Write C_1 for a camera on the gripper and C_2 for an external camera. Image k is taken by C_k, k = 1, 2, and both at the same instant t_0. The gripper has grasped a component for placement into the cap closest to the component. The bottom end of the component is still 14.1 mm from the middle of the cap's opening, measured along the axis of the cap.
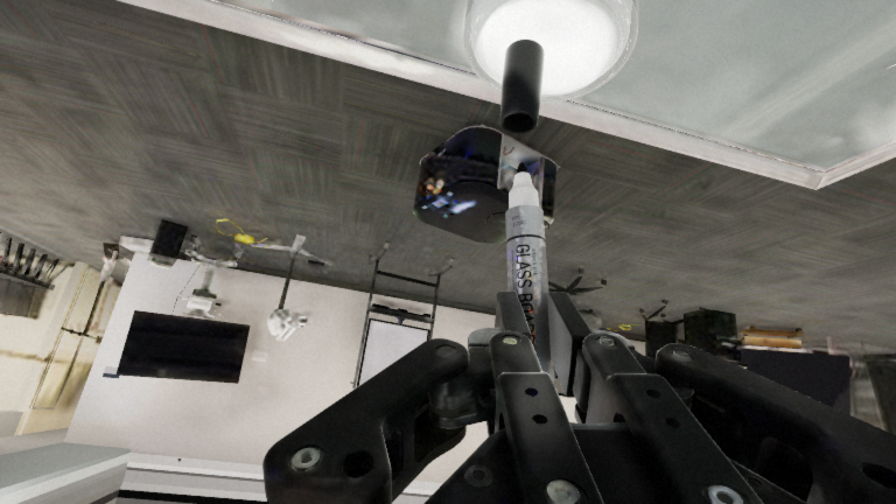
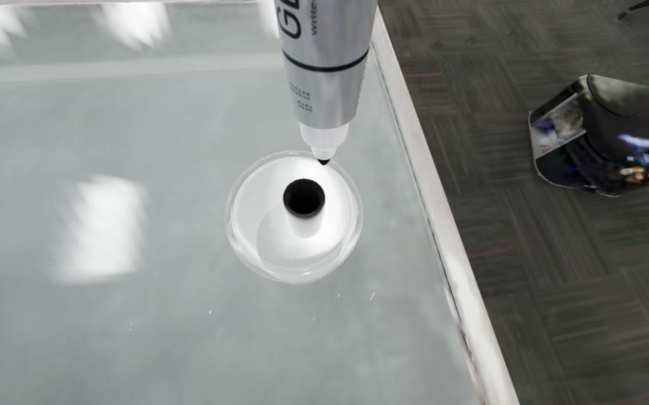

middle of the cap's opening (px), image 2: (304, 197)
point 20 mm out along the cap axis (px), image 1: (515, 163)
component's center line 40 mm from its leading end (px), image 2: (325, 25)
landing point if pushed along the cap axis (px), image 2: (321, 181)
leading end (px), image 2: (323, 163)
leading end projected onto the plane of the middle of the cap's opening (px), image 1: (523, 135)
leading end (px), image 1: (521, 162)
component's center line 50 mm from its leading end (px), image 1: (527, 271)
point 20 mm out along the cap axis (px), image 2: (303, 173)

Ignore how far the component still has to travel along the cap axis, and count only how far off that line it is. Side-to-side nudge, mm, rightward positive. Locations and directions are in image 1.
-2.7 mm

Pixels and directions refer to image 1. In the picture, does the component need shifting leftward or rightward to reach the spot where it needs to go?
It needs shifting leftward.
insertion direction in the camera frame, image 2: [-0.07, 0.33, 0.94]
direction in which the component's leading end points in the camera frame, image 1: [0.01, -0.94, 0.34]

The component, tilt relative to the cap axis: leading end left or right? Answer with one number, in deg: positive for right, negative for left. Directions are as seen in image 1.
-6.6

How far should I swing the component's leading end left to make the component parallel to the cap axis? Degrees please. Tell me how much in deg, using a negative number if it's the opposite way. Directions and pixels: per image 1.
-6.6

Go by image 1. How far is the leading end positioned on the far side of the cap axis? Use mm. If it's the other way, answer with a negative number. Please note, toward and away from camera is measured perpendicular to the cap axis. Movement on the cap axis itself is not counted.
8.8

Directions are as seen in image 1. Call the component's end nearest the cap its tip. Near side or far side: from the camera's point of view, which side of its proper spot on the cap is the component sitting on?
Far side
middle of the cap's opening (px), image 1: (518, 123)

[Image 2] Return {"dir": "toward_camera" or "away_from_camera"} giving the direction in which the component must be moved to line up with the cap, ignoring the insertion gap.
{"dir": "toward_camera"}

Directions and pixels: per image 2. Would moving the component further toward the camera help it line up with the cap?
Yes
